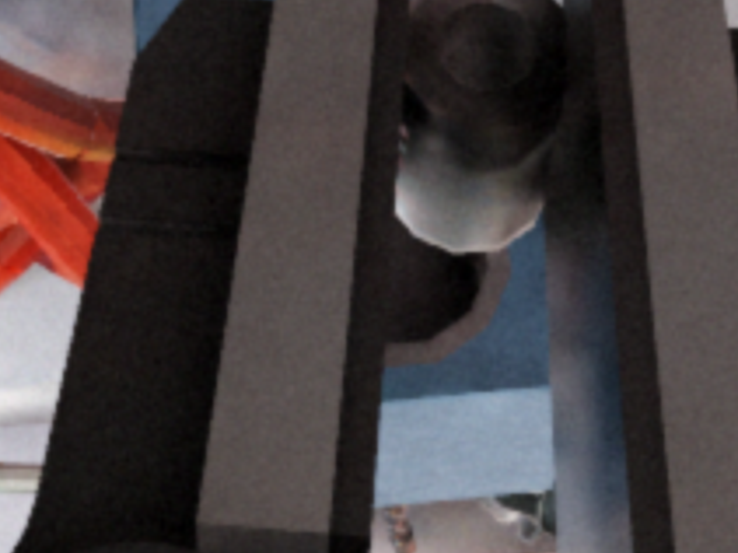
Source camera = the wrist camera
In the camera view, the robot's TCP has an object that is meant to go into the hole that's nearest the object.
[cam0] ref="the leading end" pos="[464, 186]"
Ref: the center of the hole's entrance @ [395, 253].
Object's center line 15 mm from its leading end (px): [483, 65]
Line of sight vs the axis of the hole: 20.6°
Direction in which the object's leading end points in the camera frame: [-0.02, 0.60, 0.80]
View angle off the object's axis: 26.7°
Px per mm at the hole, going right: 13.1
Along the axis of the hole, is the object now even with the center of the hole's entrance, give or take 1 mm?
No
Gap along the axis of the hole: 25.5 mm
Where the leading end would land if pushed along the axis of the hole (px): [451, 320]
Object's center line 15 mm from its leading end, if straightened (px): [475, 80]
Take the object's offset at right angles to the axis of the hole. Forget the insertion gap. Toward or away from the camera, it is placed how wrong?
Too much toward the camera
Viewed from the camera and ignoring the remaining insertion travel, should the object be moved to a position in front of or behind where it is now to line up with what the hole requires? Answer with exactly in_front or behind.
behind
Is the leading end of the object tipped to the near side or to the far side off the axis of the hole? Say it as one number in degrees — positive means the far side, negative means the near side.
-3.8
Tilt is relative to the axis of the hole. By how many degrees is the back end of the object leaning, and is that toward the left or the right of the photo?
1.6°, toward the right.
